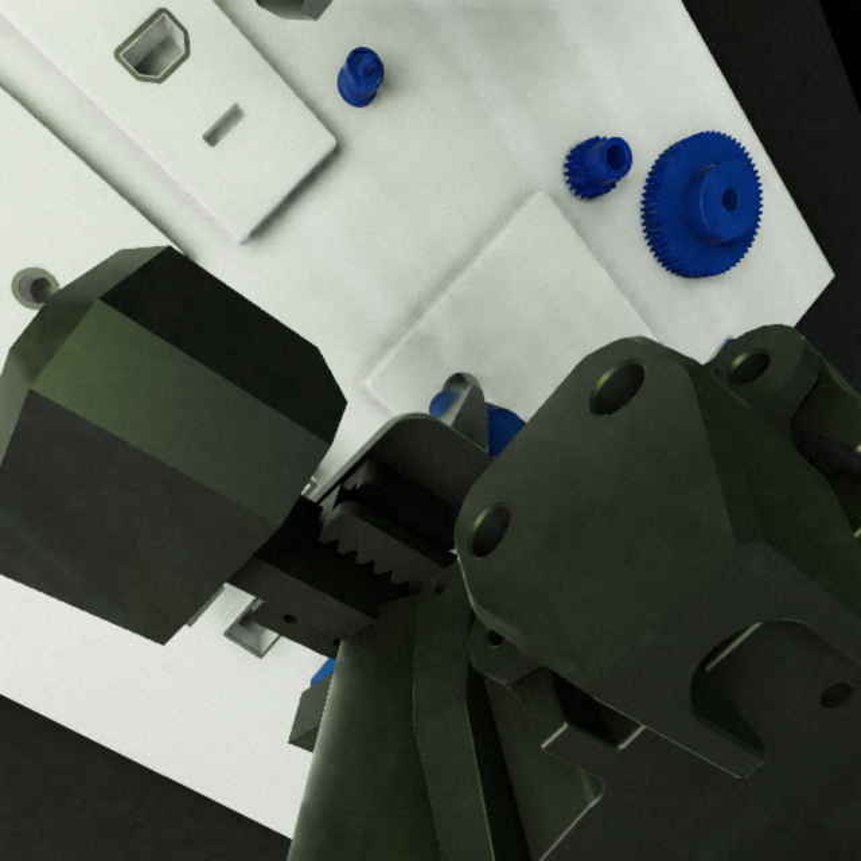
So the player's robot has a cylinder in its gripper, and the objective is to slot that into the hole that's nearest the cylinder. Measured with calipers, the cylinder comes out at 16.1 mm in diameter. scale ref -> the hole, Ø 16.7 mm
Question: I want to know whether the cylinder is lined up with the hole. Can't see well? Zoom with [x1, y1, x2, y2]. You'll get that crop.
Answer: [360, 310, 550, 500]
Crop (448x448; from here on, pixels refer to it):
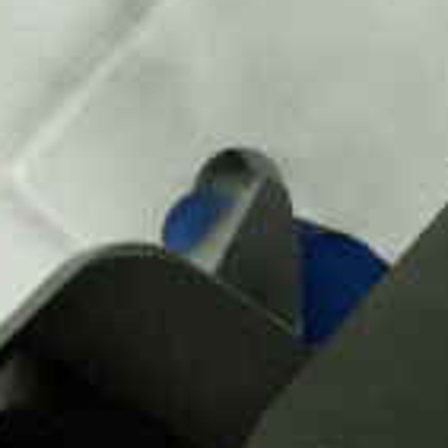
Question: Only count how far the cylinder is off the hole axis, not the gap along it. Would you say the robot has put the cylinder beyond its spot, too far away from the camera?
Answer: No
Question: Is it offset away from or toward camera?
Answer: Toward
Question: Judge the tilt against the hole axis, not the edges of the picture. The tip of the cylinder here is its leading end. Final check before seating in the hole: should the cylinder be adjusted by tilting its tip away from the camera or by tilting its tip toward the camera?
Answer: It should be adjusted by tilting its tip 1.5° toward the camera.
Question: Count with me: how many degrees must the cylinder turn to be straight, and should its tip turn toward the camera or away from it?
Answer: 1.5 degrees, toward the camera.
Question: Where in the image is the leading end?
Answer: (207,236)
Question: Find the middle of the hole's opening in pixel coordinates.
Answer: (239,197)
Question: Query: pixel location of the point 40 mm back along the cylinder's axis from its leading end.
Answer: (304,282)
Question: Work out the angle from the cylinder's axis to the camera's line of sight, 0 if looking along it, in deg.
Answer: 21.2°
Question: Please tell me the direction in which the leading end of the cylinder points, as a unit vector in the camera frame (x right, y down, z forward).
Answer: [-0.30, -0.19, 0.94]
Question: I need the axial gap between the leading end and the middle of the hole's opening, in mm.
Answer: 4.5 mm
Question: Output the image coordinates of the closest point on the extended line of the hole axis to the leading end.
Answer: (250,199)
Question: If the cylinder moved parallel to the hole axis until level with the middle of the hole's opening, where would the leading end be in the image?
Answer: (197,232)
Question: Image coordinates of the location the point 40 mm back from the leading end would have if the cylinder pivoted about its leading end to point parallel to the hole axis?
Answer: (314,273)
